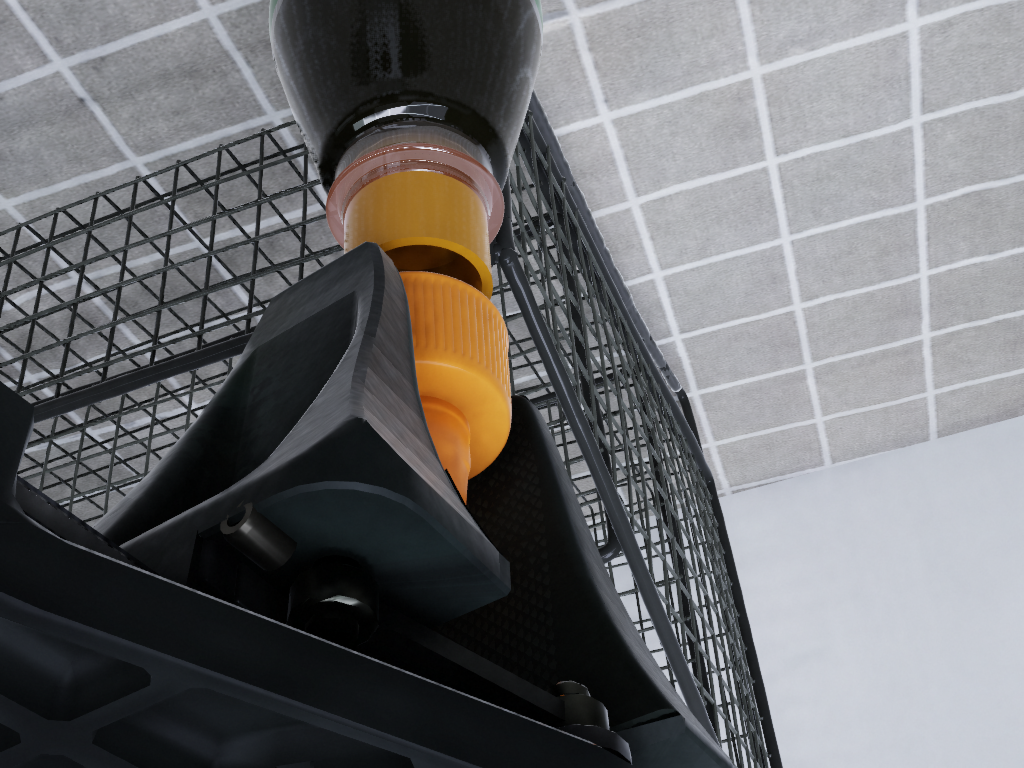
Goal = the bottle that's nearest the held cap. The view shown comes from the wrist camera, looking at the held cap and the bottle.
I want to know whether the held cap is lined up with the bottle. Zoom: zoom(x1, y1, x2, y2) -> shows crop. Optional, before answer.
zoom(240, 100, 570, 430)
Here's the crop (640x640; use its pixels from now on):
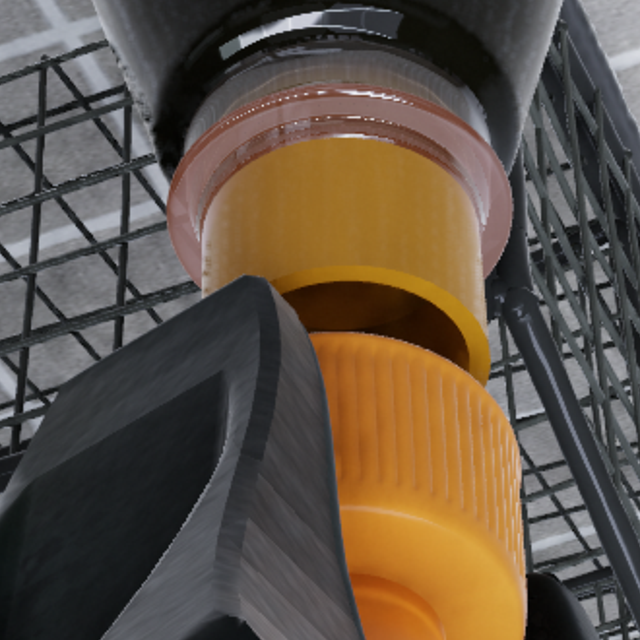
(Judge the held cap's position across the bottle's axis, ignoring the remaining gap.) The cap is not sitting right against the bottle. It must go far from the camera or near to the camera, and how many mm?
Near to the camera, by 2.3 mm.
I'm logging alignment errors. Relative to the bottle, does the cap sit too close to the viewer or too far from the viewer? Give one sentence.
It sits too far from the viewer.
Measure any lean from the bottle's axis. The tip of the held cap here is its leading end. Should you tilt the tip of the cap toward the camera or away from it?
toward
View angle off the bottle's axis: 47°
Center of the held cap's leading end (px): (333, 477)
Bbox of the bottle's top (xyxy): [201, 265, 491, 462]
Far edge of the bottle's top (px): (350, 462)
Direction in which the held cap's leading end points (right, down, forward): [-0.10, -0.68, 0.73]
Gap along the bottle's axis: 10.3 mm
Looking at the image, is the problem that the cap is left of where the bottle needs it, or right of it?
It's left of it.
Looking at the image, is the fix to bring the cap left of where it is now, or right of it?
The fix is to bring it right.
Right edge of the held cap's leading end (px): (520, 469)
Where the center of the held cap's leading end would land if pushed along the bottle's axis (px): (330, 387)
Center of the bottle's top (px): (347, 368)
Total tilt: 9°
